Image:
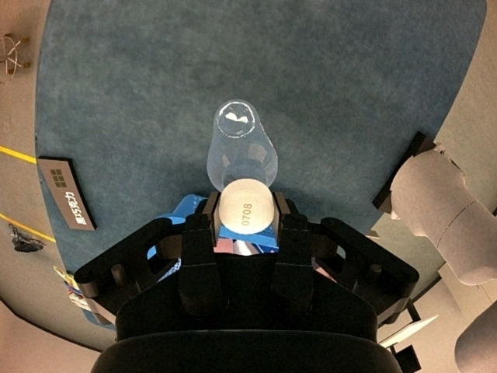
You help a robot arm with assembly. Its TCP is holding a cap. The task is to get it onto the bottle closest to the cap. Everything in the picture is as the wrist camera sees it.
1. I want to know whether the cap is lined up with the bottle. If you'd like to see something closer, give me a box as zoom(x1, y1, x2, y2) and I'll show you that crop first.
zoom(180, 140, 280, 240)
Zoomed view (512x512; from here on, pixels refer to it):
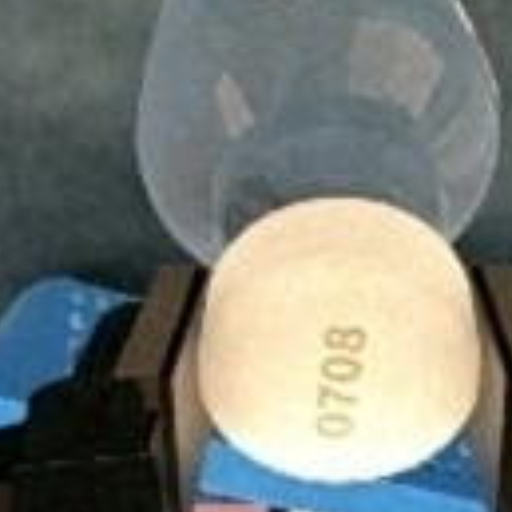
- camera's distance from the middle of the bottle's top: 15.7 cm
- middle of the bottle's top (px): [336, 262]
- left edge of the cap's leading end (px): [209, 319]
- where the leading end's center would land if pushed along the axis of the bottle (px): [336, 289]
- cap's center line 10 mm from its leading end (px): [339, 352]
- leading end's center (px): [339, 307]
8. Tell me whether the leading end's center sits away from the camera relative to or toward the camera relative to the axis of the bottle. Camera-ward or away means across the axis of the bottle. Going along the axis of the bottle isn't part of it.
away
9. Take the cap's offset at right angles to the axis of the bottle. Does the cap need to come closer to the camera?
Yes.
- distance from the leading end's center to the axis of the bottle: 4.6 mm
